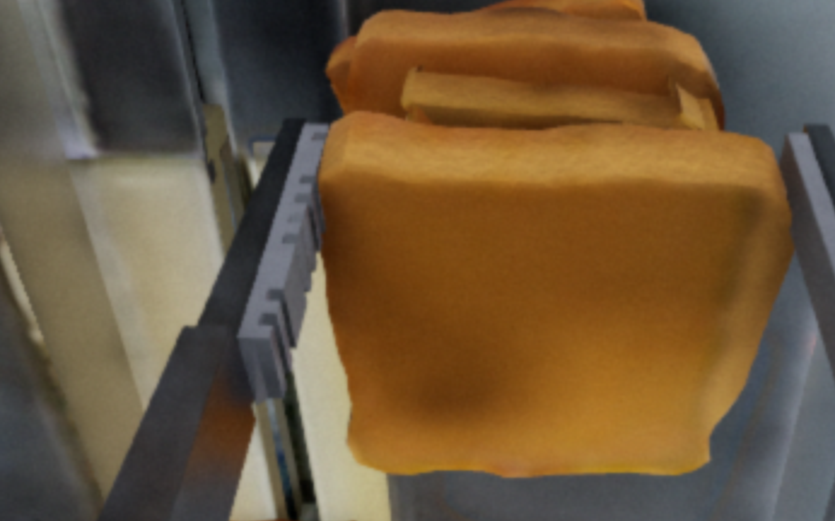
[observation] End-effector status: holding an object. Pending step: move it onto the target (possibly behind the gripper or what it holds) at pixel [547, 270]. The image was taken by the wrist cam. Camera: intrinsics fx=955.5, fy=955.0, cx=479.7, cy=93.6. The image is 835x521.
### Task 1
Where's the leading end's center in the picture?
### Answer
[540, 294]
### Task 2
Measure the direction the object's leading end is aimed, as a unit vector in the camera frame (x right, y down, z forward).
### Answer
[0.04, -0.66, 0.75]
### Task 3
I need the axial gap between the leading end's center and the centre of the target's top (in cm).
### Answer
1.09 cm
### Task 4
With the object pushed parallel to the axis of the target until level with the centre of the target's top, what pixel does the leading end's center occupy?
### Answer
[540, 255]
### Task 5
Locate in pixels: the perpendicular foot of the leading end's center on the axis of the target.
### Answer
[547, 309]
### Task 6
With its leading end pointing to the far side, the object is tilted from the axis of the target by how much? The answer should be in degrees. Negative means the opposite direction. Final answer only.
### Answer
-9
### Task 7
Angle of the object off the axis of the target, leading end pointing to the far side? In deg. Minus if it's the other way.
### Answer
-9
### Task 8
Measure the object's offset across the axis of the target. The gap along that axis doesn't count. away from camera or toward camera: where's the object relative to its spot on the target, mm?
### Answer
toward camera, 3.8 mm
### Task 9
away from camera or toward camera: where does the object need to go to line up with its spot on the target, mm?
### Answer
away from camera, 3.8 mm
